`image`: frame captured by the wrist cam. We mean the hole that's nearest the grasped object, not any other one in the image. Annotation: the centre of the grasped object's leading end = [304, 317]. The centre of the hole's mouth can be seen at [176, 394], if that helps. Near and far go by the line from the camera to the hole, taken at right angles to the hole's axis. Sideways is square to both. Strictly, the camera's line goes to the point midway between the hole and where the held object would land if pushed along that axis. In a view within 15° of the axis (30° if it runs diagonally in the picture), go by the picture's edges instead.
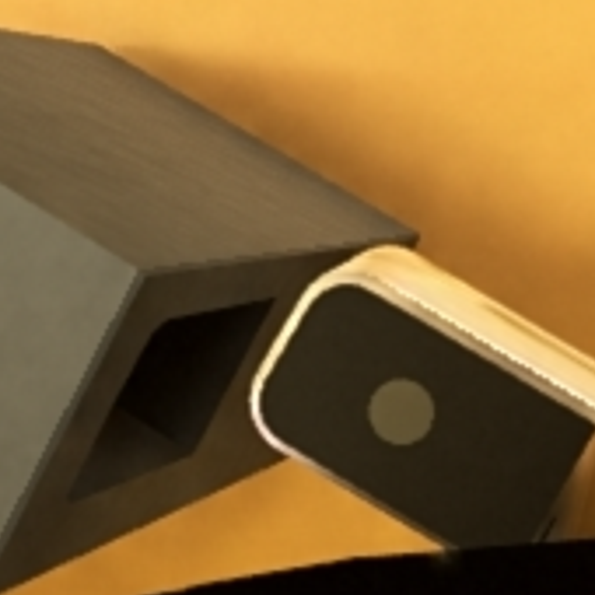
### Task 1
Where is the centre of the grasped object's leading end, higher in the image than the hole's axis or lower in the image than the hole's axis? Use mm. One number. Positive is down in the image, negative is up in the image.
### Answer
-12
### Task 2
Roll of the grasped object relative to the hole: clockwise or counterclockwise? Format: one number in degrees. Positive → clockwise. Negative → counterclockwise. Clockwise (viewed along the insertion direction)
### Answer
3
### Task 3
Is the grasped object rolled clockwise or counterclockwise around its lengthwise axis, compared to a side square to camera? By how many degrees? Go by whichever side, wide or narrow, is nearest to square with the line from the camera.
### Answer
Counterclockwise, 12 deg
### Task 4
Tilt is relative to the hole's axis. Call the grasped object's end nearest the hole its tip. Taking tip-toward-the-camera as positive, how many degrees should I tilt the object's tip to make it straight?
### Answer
-10 degrees
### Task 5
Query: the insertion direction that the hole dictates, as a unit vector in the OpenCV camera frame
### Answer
[-0.85, -0.48, 0.21]
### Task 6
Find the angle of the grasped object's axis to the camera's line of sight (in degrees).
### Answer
84 deg
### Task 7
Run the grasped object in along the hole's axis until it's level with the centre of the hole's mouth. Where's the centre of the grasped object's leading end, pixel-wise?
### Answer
[240, 277]
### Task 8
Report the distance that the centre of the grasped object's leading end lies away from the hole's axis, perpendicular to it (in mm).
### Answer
13 mm
